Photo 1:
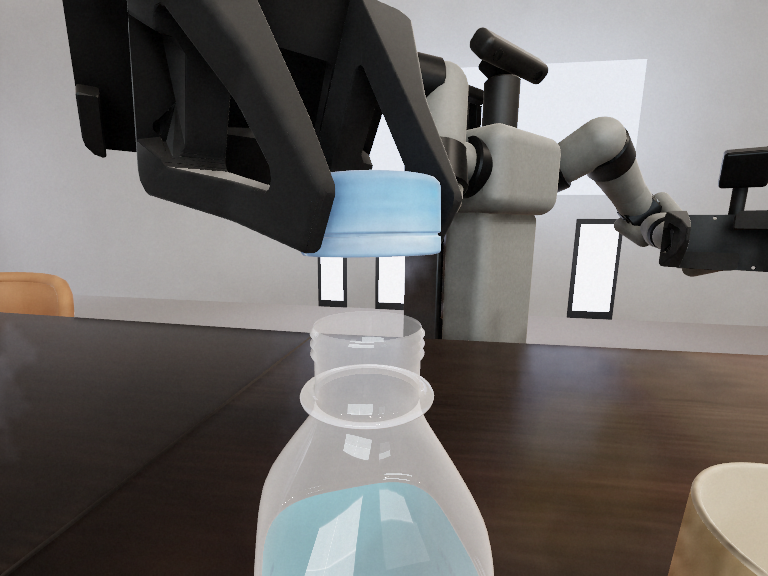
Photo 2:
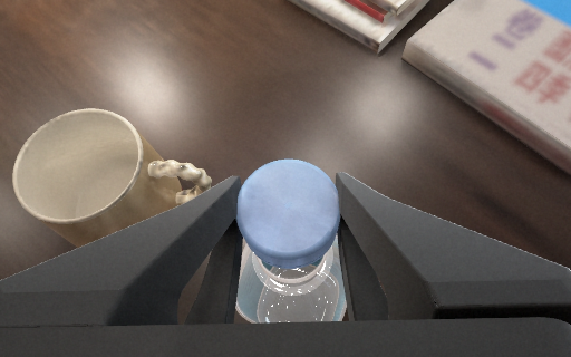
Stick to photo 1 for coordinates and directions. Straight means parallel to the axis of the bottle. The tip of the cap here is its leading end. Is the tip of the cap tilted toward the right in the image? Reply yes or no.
yes
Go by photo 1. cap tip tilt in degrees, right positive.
2
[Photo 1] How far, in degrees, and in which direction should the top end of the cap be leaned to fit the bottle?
2° to the right
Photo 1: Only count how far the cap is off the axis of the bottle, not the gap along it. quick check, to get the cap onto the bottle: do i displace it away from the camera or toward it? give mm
away from the camera, 1.8 mm
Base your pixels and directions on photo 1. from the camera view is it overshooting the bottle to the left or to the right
to the right
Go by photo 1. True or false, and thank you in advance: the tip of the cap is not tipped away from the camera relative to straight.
True
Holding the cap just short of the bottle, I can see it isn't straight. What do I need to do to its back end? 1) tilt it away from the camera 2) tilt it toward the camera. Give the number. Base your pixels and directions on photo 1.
2
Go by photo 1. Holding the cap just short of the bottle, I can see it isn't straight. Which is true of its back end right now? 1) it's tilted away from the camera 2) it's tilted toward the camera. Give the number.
1
